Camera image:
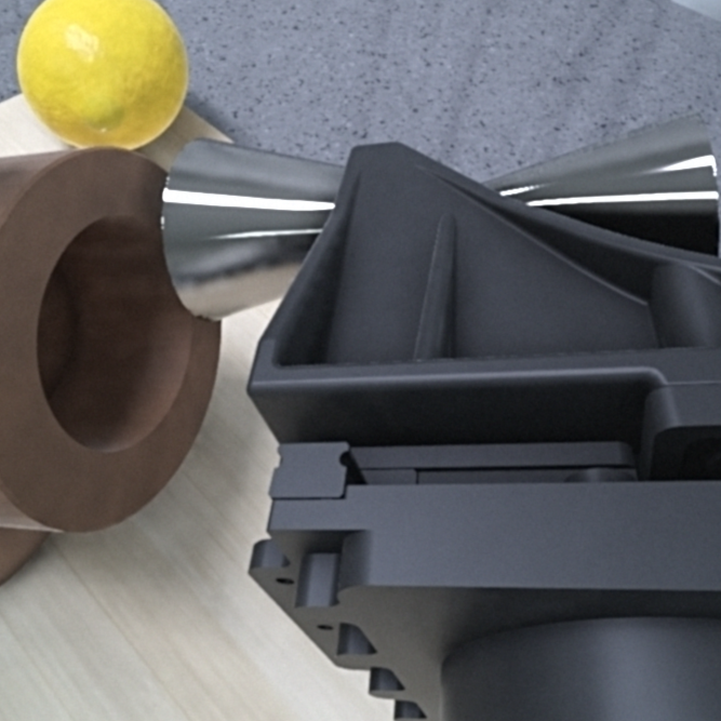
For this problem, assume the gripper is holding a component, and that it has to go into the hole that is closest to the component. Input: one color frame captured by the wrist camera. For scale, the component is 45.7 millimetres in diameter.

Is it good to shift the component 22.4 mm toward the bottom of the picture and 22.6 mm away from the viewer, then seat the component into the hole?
Not yet. That move goes the wrong way. Swing the component's rear end 4° toward the viewer, pivoting on its leading end. Move the component 22.4 mm toward the bottom of the picture and 22.6 mm toward the viewer. Then guide it straight in.
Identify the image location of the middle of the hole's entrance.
[126, 329]
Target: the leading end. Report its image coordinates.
[210, 228]
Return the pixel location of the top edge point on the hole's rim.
[126, 214]
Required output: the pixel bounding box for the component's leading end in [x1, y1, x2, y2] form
[159, 138, 249, 321]
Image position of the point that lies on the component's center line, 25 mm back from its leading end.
[304, 223]
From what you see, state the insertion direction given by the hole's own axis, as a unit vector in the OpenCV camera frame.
[-0.95, 0.07, 0.29]
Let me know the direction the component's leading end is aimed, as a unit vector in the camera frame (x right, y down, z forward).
[-0.97, 0.07, 0.22]
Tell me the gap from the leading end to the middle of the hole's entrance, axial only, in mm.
7.2
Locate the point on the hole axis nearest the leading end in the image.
[154, 328]
